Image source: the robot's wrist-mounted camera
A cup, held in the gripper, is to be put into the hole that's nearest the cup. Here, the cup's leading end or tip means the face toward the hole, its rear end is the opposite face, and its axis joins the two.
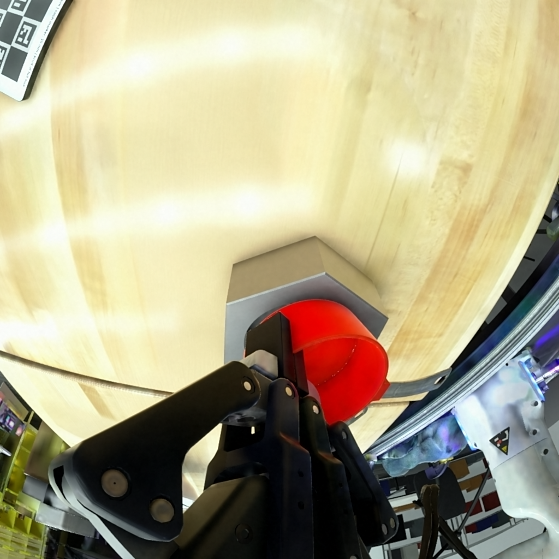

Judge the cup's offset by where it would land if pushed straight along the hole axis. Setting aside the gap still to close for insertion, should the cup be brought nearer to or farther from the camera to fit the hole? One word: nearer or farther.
farther

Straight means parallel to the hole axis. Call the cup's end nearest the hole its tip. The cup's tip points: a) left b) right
a

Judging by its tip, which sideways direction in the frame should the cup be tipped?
Right

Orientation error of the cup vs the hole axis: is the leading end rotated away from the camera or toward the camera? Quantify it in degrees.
Away, 7.9 deg

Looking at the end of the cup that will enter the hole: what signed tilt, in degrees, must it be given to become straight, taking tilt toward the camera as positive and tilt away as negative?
7.9°
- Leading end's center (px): (303, 349)
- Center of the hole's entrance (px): (302, 345)
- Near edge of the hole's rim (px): (297, 301)
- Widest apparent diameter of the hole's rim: 116 px
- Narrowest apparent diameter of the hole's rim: 76 px
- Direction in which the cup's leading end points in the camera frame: [-0.24, -0.44, 0.86]
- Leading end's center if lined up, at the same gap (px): (303, 356)
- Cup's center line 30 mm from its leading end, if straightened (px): (308, 393)
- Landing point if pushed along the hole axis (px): (302, 338)
